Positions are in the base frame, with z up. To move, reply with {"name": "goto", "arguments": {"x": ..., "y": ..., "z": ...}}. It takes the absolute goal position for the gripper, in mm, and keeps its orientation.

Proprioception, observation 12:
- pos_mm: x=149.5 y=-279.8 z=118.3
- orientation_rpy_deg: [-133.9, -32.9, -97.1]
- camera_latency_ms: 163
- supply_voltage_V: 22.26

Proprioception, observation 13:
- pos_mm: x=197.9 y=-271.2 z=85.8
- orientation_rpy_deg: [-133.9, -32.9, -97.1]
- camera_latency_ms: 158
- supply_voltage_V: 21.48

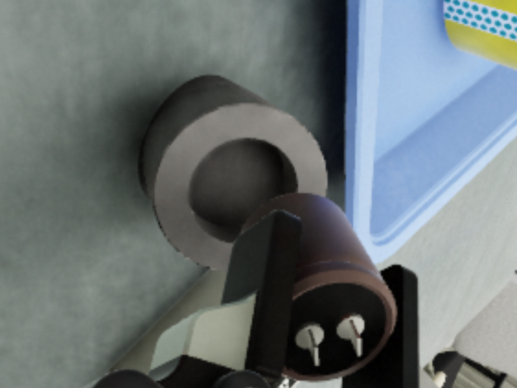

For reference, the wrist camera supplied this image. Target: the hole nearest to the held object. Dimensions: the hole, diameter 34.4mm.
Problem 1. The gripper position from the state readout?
x=197.9 y=-271.2 z=85.8

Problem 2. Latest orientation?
[-133.9, -32.9, -97.1]

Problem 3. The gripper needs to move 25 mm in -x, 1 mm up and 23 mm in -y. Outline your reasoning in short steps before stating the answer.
Now at x=197.9 y=-271.2 z=85.8
Move by x=-25.0 y=-23.0 z=1.0
x: 197.9 - 25.0 = 172.9
y: -271.2 - 23.0 = -294.2
z: 85.8 + 1.0 = 86.8
Final answer: {"name": "goto", "arguments": {"x": 172.9, "y": -294.2, "z": 86.8}}
